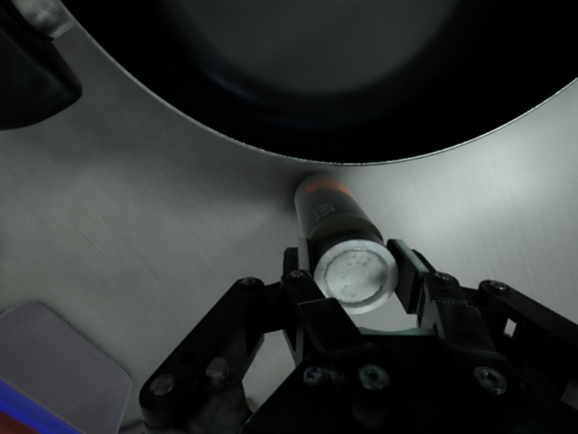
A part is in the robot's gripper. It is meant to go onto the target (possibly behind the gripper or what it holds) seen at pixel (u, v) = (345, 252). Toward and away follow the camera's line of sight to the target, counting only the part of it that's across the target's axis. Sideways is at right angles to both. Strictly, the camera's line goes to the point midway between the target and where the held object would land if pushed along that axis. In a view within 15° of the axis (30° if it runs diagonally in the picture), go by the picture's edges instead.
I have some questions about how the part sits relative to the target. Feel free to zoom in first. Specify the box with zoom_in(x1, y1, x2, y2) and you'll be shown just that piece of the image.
zoom_in(280, 190, 440, 350)
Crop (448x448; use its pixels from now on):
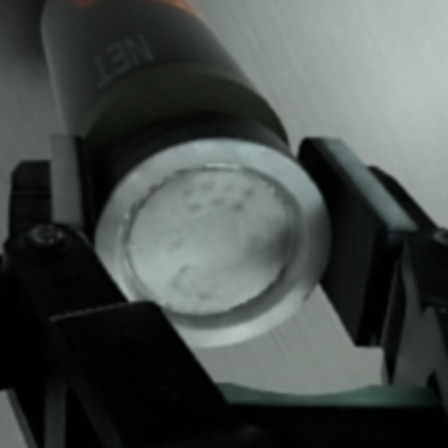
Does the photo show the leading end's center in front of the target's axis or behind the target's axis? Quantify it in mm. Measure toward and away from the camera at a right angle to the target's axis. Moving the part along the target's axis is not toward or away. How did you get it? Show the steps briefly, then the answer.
Leading end at (196, 212), target at (183, 174)
Gap along the axis ≈ 5.1 mm
Pushed straight on, it lands at (190, 197)
Its miss has a component of 24.5 px away from the viewer
Scale that way ≈ 4.6 px/mm
Offset = 24.5 / 4.6 = 5.3 mm
Answer: 5.3 mm behind
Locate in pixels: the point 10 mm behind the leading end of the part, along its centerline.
(207, 241)
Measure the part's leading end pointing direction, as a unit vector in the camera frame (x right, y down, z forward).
[-0.01, -0.35, 0.94]
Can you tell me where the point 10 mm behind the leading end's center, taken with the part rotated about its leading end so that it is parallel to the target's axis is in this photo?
(209, 242)
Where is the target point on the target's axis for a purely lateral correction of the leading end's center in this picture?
(189, 187)
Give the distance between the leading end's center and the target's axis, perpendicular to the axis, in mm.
5.4
